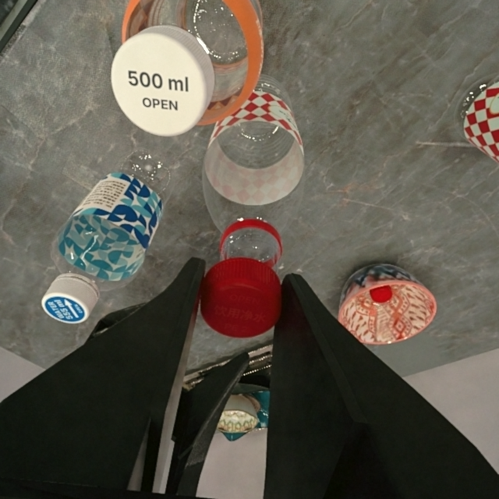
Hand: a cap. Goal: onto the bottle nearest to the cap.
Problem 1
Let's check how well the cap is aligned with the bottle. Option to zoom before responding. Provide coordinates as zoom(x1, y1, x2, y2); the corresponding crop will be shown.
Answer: zoom(140, 180, 310, 350)
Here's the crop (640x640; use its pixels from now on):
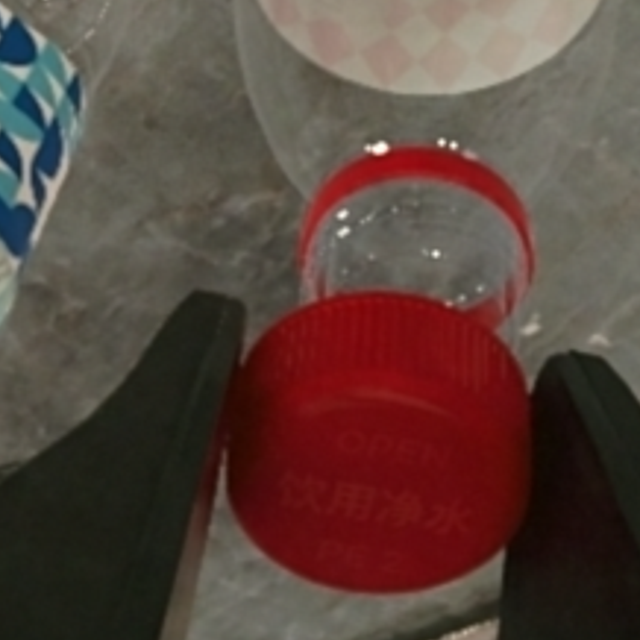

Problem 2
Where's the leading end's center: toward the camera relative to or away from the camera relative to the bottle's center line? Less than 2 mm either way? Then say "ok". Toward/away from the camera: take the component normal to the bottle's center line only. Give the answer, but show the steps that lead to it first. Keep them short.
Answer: Leading end at (382, 407), bottle at (413, 334)
Gap along the axis ≈ 19.2 mm
Pushed straight on, it lands at (390, 281)
Its miss has a component of 51.6 px toward the camera
Scale that way ≈ 6.77 px/mm
Offset = 51.6 / 6.77 = 7.6 mm
Answer: toward

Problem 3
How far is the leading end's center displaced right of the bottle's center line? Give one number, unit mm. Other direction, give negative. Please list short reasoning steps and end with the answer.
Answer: Leading end at (382, 407), bottle at (413, 334)
Gap along the axis ≈ 19.2 mm
Pushed straight on, it lands at (390, 281)
Its miss has a component of 26.0 px left
Scale that way ≈ 8.99 px/mm
Offset = 26.0 / 8.99 = 2.9 mm
Answer: -2.9

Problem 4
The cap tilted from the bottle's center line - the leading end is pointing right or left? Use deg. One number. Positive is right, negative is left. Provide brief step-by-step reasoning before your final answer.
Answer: Leading end at (382, 407)
10 mm back along its center line: (377, 482)
If it were straight, that would be at (376, 486)
The difference has a component of 1.0 px right
At about 11.0 px/mm, that's 1.0 / 11.0 = 0.1 mm
Its rear end leans asin(0.1 / 10) = 1° that way, so its leading end points left
Answer: -1

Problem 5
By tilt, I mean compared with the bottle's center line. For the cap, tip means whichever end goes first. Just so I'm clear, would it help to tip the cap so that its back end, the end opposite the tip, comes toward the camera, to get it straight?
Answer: No

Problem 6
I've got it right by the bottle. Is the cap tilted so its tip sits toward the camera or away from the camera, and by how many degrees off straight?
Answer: Tip away from the camera, 4°
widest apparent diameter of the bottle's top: 211 px
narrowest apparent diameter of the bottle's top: 156 px
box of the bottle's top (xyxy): [309, 251, 519, 408]
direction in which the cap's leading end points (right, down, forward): [0.02, -0.58, 0.82]
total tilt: 4°
